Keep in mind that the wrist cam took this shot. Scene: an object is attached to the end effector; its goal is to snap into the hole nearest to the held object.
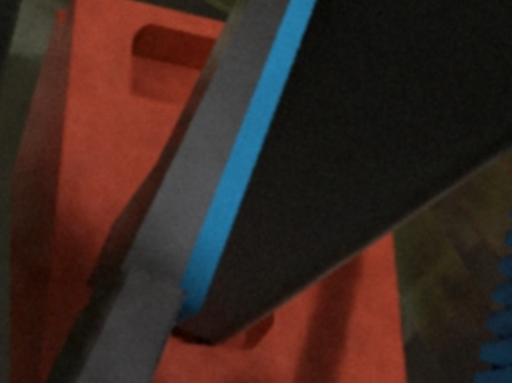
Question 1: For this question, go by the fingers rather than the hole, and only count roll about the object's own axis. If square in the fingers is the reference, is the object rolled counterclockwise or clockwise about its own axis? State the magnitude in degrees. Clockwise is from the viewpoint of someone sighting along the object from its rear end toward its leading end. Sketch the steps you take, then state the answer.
Across its leading end, its midline runs from (103, 242) to (255, 311)
Square in the fingers, that would run from (103, 242) to (255, 311)
So it's rolled about 0°
Final answer: 0°
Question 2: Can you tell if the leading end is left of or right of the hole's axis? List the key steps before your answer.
Leading end at (180, 277), hole at (198, 295)
Gap along the axis ≈ 6.8 mm
Pushed straight in, it lands at (171, 286)
Its miss has a component of 27.9 px left
Scale that way ≈ 3.89 px/mm
Offset = 27.9 / 3.89 = 7.2 mm
Final answer: Left
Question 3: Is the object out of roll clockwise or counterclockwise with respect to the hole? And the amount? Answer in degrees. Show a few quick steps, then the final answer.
Across its leading end, its midline runs from (103, 242) to (255, 311)
Matched to the hole, that would run from (97, 267) to (258, 287)
So it's rolled about 18° clockwise
Final answer: 18° clockwise
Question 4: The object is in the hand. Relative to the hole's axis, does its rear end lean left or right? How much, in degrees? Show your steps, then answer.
Leading end at (180, 277)
50 mm back along its center line: (263, 198)
If it were straight, that would be at (270, 198)
The difference has a component of 7.2 px left
At about 4.81 px/mm, that's 7.2 / 4.81 = 1.5 mm
Its rear end leans asin(1.5 / 50) = 2° that way, so its leading end points right
Final answer: 2° left
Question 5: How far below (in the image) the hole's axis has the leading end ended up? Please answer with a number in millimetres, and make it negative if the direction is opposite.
-1.5
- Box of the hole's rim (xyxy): [116, 242, 274, 348]
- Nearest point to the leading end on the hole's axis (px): (208, 287)
